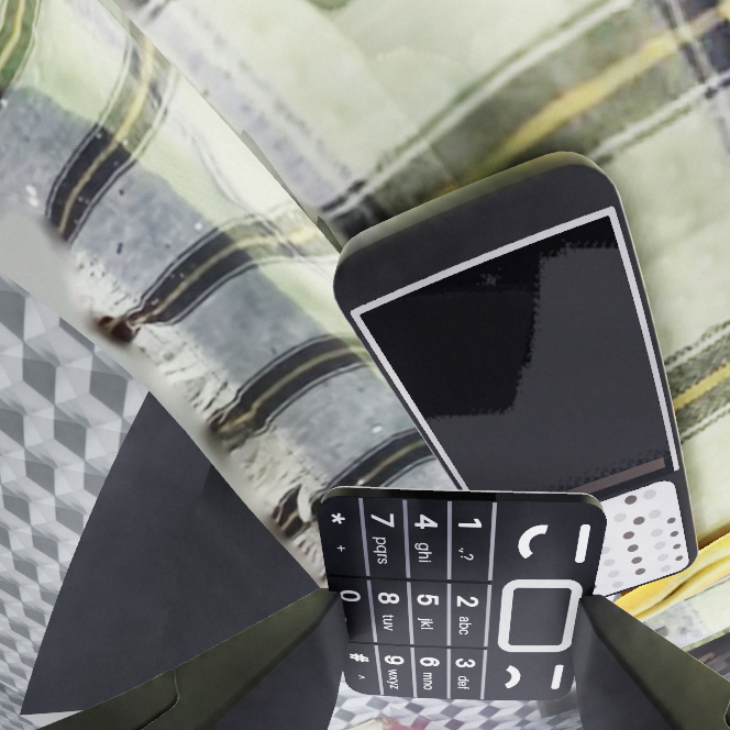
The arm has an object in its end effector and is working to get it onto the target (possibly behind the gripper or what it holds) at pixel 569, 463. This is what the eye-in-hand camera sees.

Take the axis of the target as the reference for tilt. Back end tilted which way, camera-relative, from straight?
Toward the camera.
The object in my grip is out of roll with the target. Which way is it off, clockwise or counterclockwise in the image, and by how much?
Clockwise, by 25°.
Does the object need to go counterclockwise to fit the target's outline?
Yes
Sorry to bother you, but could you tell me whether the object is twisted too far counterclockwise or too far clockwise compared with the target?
Clockwise
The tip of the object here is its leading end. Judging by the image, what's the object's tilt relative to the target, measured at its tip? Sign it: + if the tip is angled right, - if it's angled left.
3°
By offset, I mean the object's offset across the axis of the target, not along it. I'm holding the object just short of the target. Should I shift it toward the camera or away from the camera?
I should shift it away from the camera.
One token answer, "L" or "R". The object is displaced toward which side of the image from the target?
L
